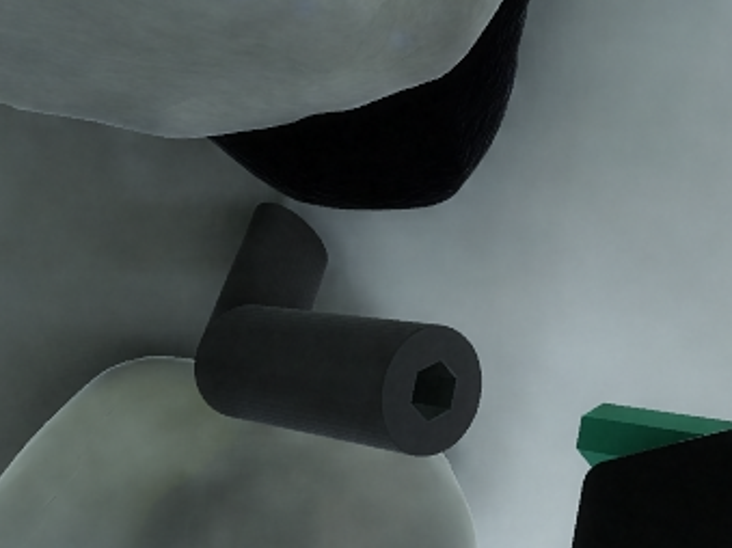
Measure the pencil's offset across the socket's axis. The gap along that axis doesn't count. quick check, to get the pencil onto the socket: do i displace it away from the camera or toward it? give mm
away from the camera, 2.4 mm
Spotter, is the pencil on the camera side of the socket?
Yes
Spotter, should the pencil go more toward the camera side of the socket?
No
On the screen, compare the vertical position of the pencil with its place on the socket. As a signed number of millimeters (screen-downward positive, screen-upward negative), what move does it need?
-2.3 mm
